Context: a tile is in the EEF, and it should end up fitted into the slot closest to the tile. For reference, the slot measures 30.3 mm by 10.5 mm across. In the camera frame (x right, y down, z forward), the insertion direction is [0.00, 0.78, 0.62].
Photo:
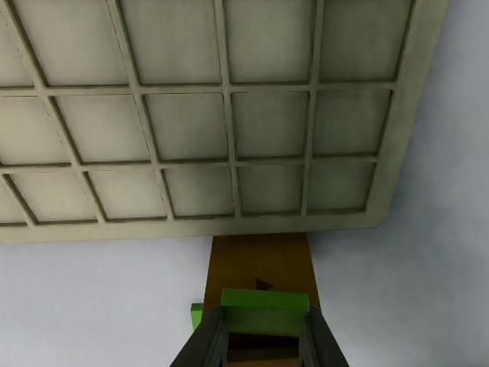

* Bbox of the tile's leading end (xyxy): [226, 316, 300, 337]
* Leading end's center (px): (264, 327)

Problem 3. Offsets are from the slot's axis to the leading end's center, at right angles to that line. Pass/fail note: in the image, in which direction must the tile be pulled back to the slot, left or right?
Left

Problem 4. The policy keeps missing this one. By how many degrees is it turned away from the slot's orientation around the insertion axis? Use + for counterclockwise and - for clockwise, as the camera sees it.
-6°

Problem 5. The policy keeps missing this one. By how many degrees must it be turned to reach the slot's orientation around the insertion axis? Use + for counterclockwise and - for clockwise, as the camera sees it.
6°
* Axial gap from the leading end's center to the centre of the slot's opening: 4.5 mm
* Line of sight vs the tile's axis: 17°

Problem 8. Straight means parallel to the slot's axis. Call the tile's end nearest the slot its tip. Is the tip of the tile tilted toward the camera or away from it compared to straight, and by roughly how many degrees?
Away from the camera, 13°

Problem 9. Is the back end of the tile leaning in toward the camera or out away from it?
toward

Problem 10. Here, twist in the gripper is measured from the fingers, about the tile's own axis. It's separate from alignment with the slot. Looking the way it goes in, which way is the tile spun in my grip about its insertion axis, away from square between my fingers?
Clockwise

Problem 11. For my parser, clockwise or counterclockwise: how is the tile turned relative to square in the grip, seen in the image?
clockwise
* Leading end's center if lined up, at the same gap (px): (262, 326)

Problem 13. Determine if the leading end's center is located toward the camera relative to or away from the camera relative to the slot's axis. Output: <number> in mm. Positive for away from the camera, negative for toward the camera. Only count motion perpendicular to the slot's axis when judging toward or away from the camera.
-0.2

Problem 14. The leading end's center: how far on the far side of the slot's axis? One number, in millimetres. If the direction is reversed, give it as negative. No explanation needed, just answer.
-0.2
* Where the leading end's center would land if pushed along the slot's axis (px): (264, 333)
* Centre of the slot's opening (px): (262, 333)
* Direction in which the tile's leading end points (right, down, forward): [-0.06, 0.63, 0.77]

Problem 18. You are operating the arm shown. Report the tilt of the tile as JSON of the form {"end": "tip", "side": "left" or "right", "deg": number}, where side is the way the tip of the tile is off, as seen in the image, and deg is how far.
{"end": "tip", "side": "left", "deg": 2}

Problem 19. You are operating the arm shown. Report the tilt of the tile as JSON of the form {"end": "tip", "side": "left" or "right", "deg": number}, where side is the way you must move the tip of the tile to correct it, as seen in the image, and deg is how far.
{"end": "tip", "side": "right", "deg": 2}
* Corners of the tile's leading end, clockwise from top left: (229, 316), (300, 321), (299, 337), (226, 332)
